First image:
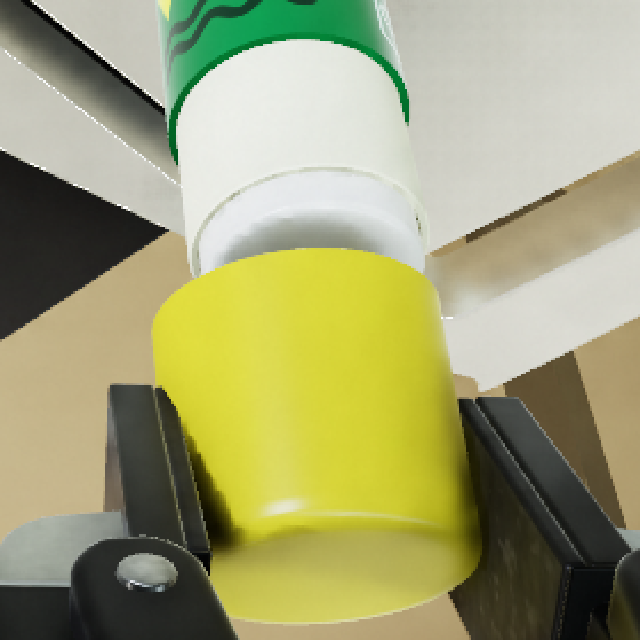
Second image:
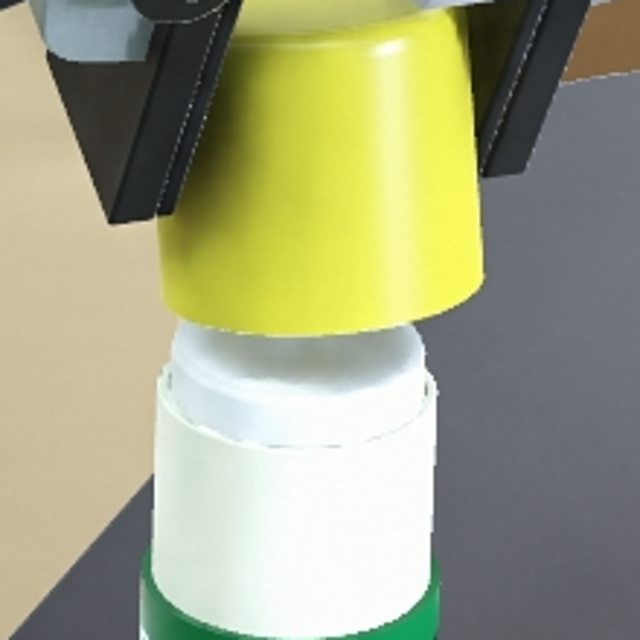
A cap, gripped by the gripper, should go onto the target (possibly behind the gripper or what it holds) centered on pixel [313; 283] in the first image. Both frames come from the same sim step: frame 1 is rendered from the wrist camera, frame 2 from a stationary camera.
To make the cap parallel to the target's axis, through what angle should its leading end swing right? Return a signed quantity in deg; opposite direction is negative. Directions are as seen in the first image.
-1
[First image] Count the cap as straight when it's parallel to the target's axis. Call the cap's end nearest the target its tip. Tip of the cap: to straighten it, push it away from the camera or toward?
Away
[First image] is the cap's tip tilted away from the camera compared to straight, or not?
no
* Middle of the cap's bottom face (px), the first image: (293, 322)
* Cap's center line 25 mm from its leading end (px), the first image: (322, 537)
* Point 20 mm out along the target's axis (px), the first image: (338, 430)
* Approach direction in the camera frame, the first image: [0.01, -0.75, 0.66]
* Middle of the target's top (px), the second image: (298, 340)
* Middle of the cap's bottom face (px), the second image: (322, 287)
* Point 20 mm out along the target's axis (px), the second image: (305, 153)
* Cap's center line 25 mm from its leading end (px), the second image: (306, 38)
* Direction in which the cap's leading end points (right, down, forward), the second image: [0.05, 0.96, 0.29]
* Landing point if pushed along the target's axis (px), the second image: (320, 332)
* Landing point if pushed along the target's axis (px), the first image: (288, 288)
